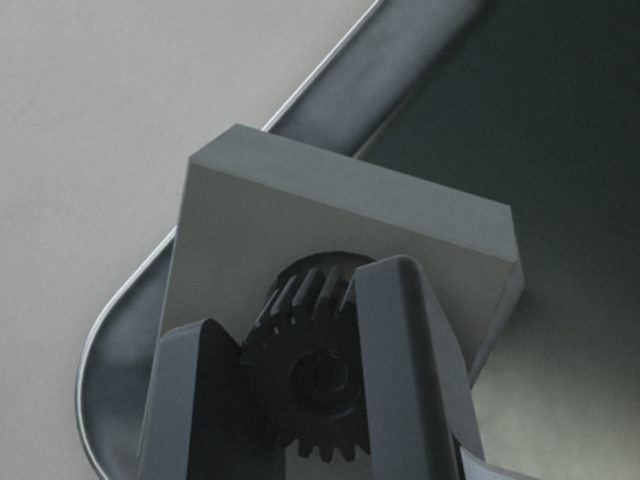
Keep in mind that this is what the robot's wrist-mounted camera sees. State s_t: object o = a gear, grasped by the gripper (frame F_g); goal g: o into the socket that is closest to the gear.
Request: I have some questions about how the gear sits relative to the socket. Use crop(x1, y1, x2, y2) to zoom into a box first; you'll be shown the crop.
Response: crop(220, 180, 520, 480)
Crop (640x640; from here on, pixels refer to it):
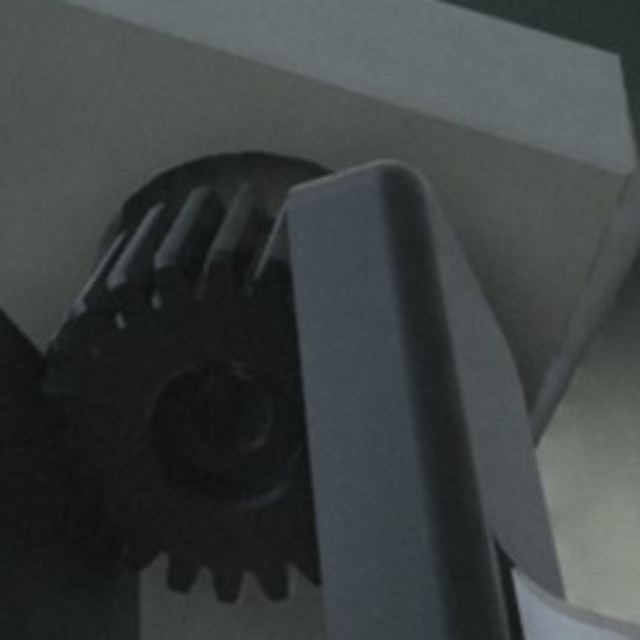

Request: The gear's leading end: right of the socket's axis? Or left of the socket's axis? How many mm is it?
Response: 0.3 mm right

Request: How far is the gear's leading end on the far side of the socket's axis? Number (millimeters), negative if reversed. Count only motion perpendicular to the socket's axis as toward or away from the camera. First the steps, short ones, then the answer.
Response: Leading end at (255, 344), socket at (261, 316)
Gap along the axis ≈ 6.1 mm
Pushed straight in, it lands at (272, 298)
Its miss has a component of 20.9 px towards the camera
Scale that way ≈ 13.07 px/mm
Offset = 20.9 / 13.07 = 1.6 mm
Answer: -1.6

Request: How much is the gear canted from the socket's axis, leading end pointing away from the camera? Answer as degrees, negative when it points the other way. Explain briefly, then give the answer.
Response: If it were straight, the gear would be seen about 32° from end-on
It's seen about 27° from end-on
Its rear end leans 32 - 27 = 5° towards the camera, so its leading end points away from the camera
Answer: 5

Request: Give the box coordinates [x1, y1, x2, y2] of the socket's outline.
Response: [91, 151, 441, 467]

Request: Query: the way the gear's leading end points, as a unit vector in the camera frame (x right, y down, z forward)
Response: [0.18, -0.29, 0.94]
